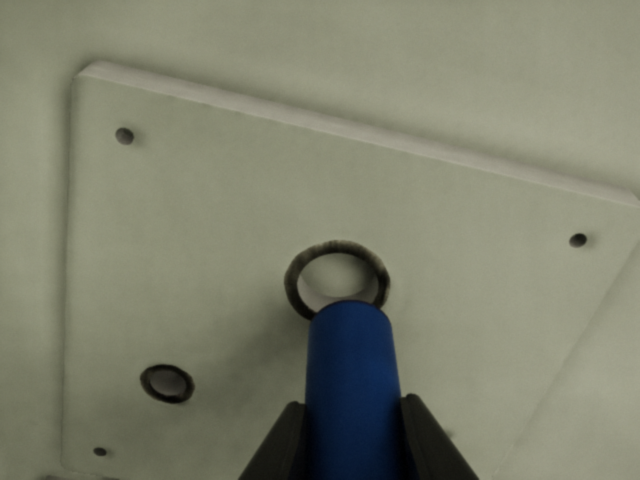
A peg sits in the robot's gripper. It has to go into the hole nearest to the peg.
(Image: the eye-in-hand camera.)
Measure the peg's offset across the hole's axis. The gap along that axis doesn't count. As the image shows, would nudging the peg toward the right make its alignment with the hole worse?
Yes
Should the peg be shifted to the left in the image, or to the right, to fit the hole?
It should be shifted to the left.
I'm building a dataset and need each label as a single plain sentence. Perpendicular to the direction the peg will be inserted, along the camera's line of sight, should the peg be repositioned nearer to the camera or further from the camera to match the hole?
It should be repositioned further from the camera.
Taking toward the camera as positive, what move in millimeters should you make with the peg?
-1.7 mm
